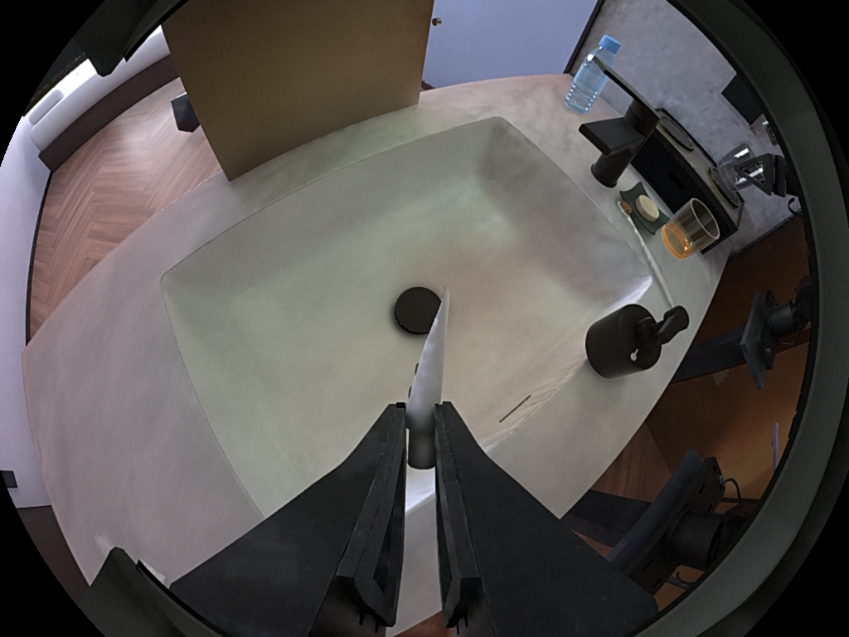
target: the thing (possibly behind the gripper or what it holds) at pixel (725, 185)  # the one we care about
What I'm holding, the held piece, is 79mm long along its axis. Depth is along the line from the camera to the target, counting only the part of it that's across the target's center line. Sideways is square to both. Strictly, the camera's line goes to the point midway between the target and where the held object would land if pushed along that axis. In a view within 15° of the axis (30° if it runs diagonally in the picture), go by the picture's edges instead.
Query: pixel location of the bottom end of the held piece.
x=725, y=177

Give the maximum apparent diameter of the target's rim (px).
44

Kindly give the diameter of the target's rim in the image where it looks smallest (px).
9

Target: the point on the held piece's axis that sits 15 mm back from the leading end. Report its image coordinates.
x=730, y=173

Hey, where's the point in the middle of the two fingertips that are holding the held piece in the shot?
x=738, y=168

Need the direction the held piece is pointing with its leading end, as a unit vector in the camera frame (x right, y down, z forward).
[-0.19, 0.16, 0.97]

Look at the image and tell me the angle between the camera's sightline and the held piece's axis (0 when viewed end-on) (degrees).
75.6

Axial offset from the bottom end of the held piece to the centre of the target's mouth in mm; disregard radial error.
14.5 mm

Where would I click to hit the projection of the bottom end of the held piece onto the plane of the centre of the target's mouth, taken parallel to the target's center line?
x=720, y=181

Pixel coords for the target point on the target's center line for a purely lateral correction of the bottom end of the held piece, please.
x=730, y=181

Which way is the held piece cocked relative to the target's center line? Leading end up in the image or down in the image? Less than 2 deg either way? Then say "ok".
Up

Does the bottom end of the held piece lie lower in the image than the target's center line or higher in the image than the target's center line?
Higher

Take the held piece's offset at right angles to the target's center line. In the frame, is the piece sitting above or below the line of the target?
Above
